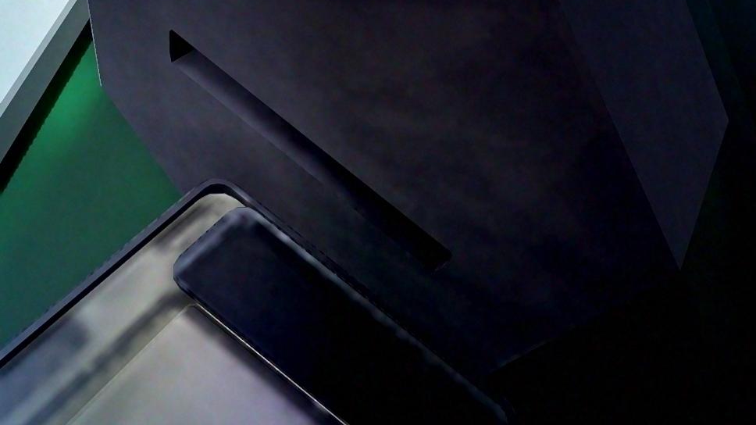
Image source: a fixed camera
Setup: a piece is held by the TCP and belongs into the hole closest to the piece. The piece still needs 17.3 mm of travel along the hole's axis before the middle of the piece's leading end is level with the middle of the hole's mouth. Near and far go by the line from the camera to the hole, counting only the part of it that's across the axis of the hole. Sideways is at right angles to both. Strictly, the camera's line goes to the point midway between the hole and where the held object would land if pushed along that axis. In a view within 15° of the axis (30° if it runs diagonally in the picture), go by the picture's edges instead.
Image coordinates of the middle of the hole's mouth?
(303, 152)
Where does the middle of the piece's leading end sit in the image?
(364, 293)
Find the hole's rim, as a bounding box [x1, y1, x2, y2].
[169, 27, 454, 274]
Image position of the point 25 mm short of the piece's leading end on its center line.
(281, 398)
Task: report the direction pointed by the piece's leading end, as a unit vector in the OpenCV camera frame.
[0.54, -0.63, 0.56]
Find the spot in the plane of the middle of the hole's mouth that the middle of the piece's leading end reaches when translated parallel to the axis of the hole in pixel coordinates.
(409, 238)
